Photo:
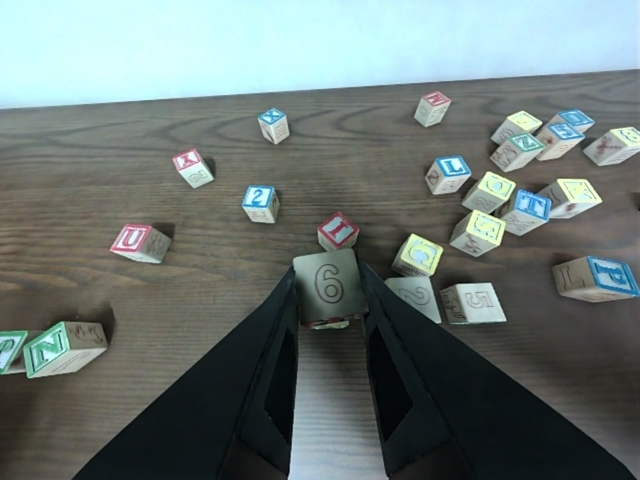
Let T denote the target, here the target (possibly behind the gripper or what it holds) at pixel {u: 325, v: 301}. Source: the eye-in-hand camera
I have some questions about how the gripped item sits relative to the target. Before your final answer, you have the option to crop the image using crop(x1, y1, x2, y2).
crop(270, 230, 370, 330)
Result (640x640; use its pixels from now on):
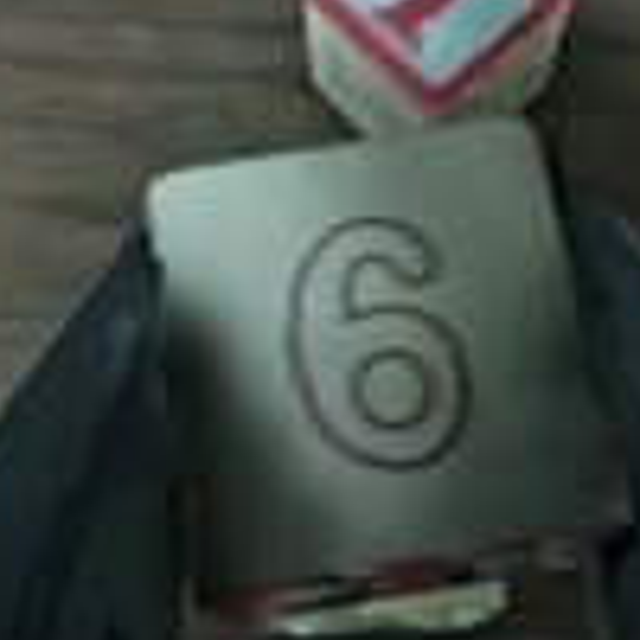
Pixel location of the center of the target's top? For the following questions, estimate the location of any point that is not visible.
x=353, y=455
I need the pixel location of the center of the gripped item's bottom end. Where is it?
x=374, y=422
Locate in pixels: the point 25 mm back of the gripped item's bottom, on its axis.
x=375, y=353
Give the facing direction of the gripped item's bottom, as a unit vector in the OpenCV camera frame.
[0.04, 0.46, 0.89]
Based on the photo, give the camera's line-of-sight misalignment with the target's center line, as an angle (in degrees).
9 deg
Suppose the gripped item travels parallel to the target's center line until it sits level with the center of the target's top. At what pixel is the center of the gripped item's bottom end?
x=374, y=458
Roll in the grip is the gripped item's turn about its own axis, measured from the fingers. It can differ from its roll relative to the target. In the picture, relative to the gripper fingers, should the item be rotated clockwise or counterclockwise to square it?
It should be rotated clockwise.
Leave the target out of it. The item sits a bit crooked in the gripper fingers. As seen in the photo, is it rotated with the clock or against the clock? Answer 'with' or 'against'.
against
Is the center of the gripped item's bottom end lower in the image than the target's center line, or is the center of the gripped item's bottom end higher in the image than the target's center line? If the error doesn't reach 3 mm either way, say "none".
none
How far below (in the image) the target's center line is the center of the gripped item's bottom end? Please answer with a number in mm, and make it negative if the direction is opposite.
0
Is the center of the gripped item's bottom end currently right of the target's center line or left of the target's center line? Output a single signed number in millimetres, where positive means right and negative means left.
2
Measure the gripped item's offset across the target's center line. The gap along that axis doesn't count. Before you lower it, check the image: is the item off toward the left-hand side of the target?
No
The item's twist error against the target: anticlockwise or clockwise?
The twist error is anticlockwise.
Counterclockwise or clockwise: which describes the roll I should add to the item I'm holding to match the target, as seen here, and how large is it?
Clockwise, 9°.
